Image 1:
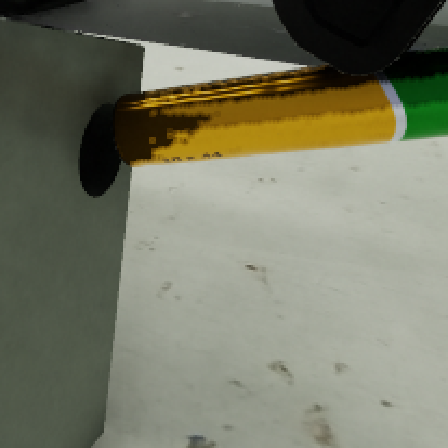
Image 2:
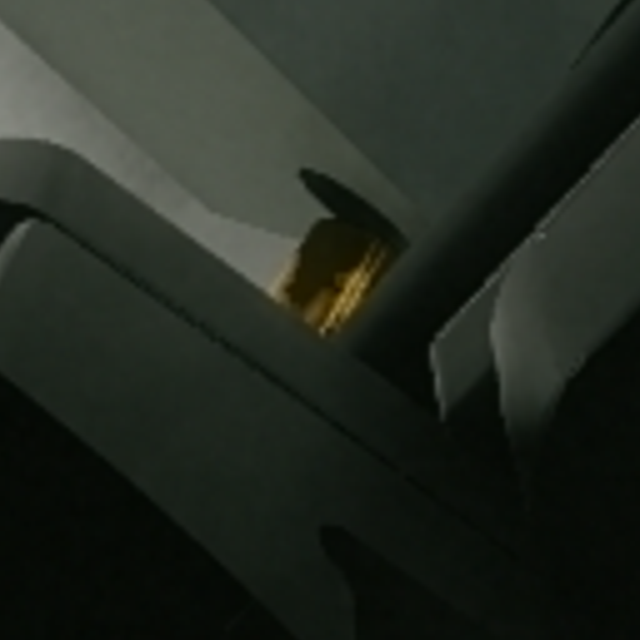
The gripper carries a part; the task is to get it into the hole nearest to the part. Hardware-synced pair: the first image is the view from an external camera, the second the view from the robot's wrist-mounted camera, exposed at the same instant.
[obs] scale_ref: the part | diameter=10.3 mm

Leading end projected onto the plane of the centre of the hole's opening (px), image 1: (109, 128)
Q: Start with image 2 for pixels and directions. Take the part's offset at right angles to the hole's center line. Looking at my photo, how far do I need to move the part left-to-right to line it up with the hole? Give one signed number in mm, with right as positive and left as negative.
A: -2.6 mm
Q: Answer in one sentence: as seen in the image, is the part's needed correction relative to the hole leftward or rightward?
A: Its needed correction is leftward.
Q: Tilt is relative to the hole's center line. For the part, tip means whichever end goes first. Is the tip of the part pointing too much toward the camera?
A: No
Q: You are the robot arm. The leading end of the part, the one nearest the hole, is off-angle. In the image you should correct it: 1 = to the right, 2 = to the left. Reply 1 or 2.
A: 1
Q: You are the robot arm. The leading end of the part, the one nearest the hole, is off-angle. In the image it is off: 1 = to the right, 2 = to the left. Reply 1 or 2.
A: 2
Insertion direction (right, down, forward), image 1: [-0.94, -0.16, 0.30]
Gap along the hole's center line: 2.7 mm
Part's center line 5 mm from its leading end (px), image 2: (337, 294)
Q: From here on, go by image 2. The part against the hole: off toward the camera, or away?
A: toward the camera
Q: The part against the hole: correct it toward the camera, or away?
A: away
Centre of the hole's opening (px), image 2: (355, 213)
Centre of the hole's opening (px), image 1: (103, 150)
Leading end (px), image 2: (363, 250)
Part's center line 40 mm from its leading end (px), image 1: (441, 92)
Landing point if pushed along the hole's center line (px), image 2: (381, 226)
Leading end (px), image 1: (127, 131)
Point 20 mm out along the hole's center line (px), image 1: (243, 175)
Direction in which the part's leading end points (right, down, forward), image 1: [-0.93, 0.10, 0.36]
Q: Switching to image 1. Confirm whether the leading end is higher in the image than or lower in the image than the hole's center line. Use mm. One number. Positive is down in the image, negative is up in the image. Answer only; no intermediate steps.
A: -3.1
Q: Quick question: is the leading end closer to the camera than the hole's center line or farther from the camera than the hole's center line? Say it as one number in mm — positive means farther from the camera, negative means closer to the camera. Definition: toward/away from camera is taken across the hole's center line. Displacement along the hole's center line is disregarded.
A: 0.9
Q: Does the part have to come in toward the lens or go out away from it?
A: in
